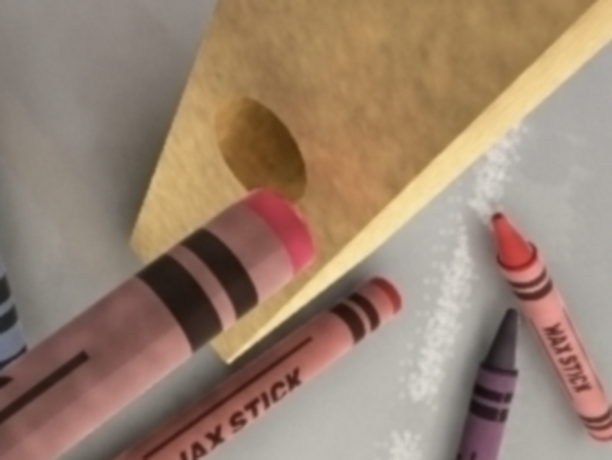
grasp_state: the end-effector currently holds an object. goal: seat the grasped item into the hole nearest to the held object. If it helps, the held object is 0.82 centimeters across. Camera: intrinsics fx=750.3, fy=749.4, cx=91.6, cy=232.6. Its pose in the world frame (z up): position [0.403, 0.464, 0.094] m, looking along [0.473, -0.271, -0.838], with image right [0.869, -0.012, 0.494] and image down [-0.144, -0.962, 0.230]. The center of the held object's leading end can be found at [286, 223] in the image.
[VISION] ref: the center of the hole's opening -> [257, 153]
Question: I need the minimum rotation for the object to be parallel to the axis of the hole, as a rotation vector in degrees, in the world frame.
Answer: [-3, 6, -6]
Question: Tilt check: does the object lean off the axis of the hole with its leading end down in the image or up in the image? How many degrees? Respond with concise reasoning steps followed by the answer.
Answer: Leading end at [286, 223]
20 mm back along its center line: [102, 359]
If it were straight, that would be at [106, 352]
The difference has a component of 5.2 px down in the image
At about 12.51 px/mm, that's 5.2 / 12.51 = 0.4 mm
Its tail end leans asin(0.4 / 20) = 1° that way, so its leading end points up in the image
=> up, 1 degree
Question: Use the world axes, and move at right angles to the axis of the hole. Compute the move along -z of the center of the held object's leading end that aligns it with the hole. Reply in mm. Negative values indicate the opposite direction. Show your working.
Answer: Move down in the image ≈ -6.8 mm, along [0.34, -0.77, 0.54]
Move farther from the camera ≈ 6.8 mm, along [0.21, -0.49, -0.84]
z: -6.8 × 0.54 + 6.8 × -0.84 = -9.4 mm
=> 9.4
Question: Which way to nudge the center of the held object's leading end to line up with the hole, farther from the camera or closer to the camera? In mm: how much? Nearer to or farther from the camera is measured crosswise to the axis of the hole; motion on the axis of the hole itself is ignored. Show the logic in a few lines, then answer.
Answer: Leading end at [286, 223], hole at [257, 153]
Gap along the axis ≈ 6.2 mm
Pushed straight in, it lands at [335, 188]
Its miss has a component of 41.8 px closer to the camera
Scale that way ≈ 6.14 px/mm
Offset = 41.8 / 6.14 = 6.8 mm
=> farther, 6.8 mm
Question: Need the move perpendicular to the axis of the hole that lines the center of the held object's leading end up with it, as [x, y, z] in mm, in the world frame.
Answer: [-0.8, 1.9, -9.4]
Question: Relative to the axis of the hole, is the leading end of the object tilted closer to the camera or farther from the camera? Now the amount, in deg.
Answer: closer, 9 degrees
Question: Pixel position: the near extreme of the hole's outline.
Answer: [287, 128]
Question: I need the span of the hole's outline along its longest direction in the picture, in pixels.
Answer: 127 px
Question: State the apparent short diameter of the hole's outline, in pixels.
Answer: 70 px
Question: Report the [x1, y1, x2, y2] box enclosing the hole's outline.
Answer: [214, 95, 306, 207]
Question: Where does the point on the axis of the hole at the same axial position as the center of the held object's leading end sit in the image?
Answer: [211, 183]
